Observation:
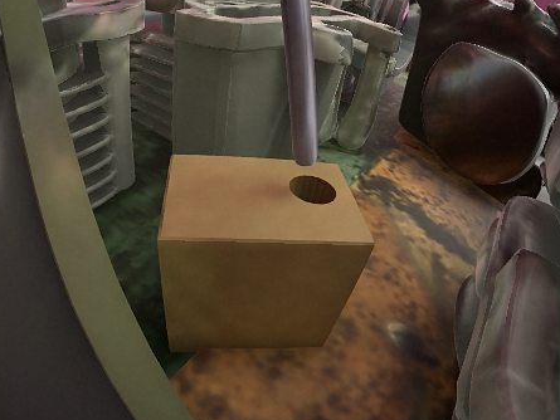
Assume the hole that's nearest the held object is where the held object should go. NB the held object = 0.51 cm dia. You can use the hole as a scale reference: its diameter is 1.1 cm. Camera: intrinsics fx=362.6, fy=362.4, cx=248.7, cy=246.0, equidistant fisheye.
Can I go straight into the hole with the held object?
No. Tilt the held object's top 13° right, pivoting on its bottom. Shift the held object 3.0 mm right and 2.3 mm away from the camera. Then guide it straight in.
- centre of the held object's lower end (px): (305, 161)
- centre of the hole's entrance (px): (312, 189)
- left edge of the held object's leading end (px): (293, 160)
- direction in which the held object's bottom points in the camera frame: [0.12, 0.73, 0.67]
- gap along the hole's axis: 7.9 mm
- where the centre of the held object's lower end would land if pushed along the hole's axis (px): (298, 191)
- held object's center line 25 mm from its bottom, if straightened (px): (332, 45)
